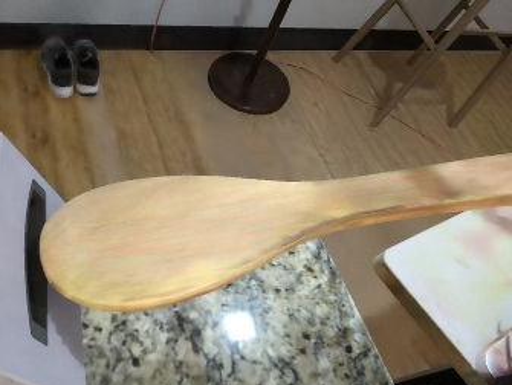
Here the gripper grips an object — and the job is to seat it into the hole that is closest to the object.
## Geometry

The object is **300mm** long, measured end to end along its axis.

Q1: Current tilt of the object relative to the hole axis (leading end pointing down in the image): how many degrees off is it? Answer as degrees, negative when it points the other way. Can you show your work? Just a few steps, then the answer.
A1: Leading end at [39, 250]
50 mm back along its center line: [170, 232]
If it were straight, that would be at [160, 195]
The difference has a component of 40.1 px down in the image
At about 2.82 px/mm, that's 40.1 / 2.82 = 14.2 mm
Its tail end leans asin(14.2 / 50) = 16° that way, so its leading end points up in the image
Final answer: -16
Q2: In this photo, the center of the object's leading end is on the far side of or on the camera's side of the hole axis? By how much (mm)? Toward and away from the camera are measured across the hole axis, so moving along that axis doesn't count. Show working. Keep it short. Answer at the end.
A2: Leading end at [39, 250], hole at [36, 249]
Gap along the axis ≈ 2.1 mm
Pushed straight in, it lands at [35, 252]
Its miss has a component of 2.0 px towards the camera
Scale that way ≈ 1.25 px/mm
Offset = 2.0 / 1.25 = 1.6 mm
Final answer: camera's side, 1.6 mm
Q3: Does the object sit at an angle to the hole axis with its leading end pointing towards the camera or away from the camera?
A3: towards
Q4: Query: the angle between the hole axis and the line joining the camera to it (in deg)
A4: 62°
